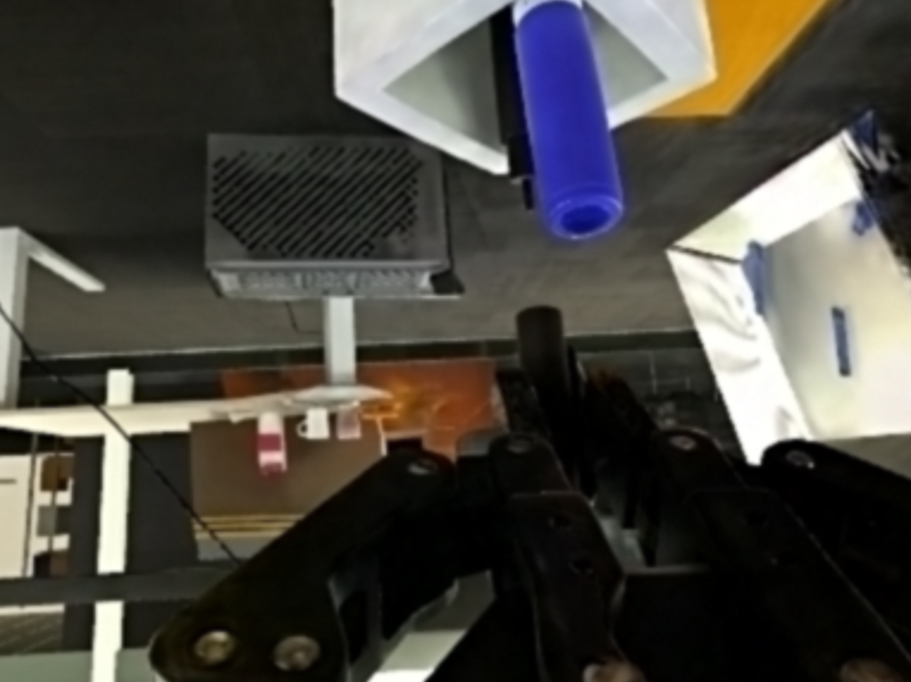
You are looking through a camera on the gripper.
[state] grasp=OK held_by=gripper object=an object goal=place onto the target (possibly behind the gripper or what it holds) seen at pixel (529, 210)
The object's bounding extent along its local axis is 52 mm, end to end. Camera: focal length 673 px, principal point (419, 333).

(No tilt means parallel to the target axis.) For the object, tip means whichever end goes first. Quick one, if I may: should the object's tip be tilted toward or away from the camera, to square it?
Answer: Toward
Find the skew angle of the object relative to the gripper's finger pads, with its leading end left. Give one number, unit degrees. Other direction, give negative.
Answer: 0
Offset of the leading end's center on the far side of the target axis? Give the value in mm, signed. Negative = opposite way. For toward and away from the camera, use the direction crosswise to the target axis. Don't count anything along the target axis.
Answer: 0
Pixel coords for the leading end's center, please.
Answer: (538, 315)
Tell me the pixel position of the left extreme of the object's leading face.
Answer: (515, 317)
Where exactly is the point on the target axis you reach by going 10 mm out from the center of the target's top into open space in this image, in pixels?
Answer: (532, 244)
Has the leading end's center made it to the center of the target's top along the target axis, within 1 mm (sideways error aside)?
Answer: no
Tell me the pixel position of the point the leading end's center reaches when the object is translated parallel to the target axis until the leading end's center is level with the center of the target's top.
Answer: (529, 210)
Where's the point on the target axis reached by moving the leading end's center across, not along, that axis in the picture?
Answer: (538, 314)
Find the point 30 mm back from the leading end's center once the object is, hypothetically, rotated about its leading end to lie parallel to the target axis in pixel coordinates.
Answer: (548, 427)
